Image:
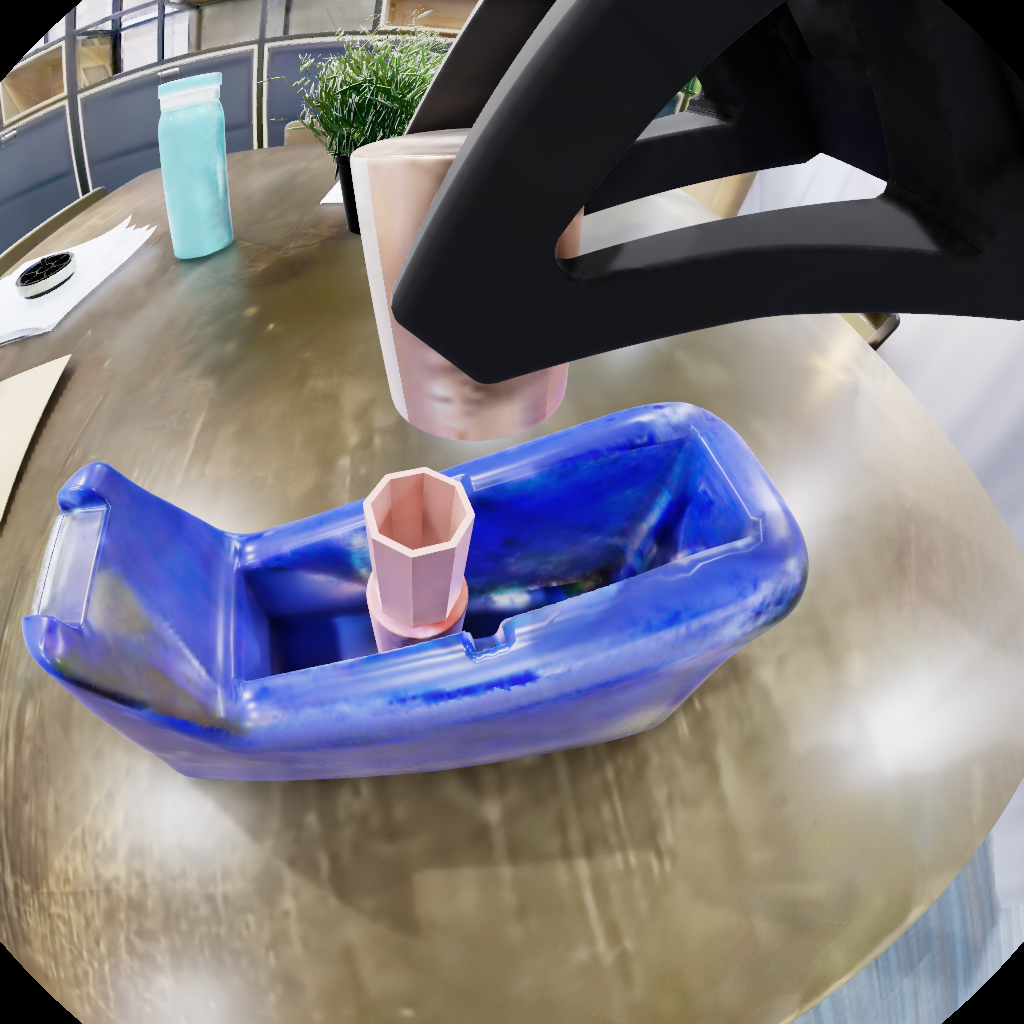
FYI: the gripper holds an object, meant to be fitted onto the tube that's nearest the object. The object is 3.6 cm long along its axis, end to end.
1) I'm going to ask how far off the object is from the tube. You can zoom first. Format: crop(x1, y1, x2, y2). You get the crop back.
crop(270, 250, 670, 650)
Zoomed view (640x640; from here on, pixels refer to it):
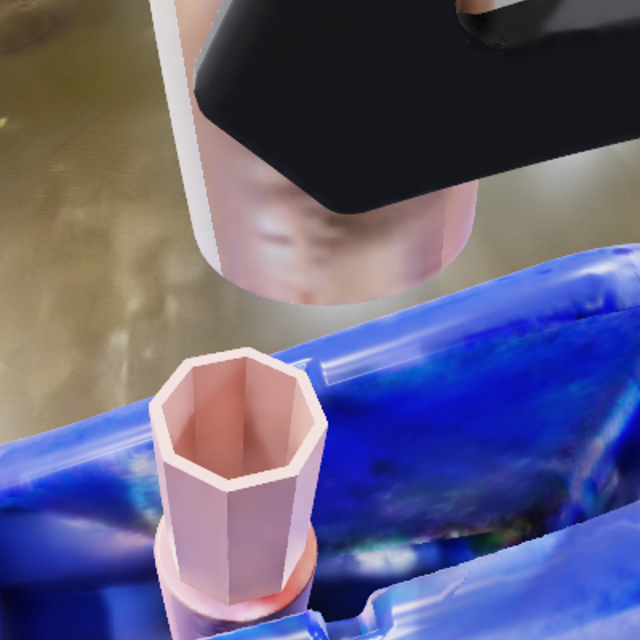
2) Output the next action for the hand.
Swing the object's top 10° to the right, pivoting on its leading end. Shift the object 7.7 mm to the left and 4.6 mm toward the viewer. Then guide it straight on.
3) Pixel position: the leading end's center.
(333, 213)
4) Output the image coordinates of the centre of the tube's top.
(237, 414)
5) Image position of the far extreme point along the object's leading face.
(337, 141)
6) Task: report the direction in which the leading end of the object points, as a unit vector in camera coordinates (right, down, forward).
[-0.01, 0.60, 0.80]
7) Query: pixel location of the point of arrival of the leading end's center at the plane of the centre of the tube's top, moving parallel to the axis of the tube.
(306, 389)
